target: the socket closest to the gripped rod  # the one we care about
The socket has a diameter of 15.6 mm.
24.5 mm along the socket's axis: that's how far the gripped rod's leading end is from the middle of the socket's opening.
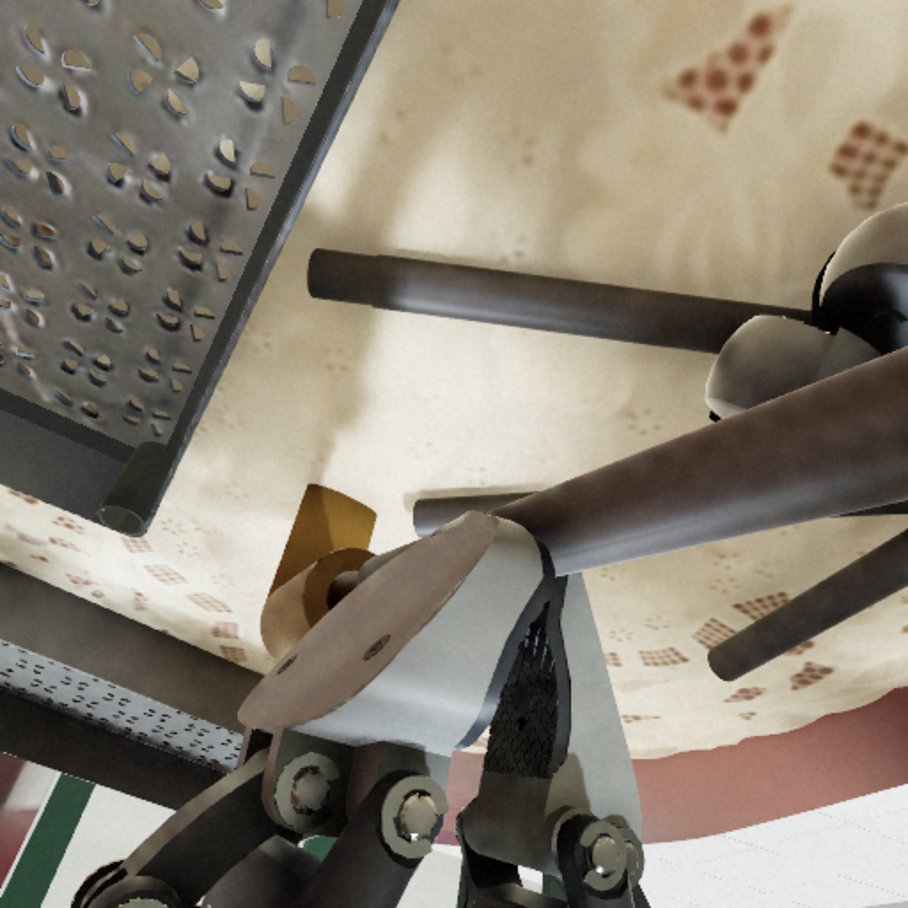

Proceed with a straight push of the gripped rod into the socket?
Not yet. Swing the gripped rod's back end 4° toward the top of the picture, pivoting on its leading end. Shift the gripped rod 1.6 mm to the far side. Then push it straight in.
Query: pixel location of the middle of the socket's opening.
[355, 599]
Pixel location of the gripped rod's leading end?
[383, 584]
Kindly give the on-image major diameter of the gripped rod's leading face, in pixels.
58
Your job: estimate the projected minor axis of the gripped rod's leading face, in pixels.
53
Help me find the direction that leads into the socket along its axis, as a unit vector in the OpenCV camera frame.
[-0.44, 0.32, 0.84]
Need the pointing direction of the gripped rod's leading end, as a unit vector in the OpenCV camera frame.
[-0.47, 0.27, 0.84]
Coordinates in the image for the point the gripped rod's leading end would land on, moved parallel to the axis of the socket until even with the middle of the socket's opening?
[349, 600]
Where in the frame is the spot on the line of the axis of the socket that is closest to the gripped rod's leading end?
[389, 583]
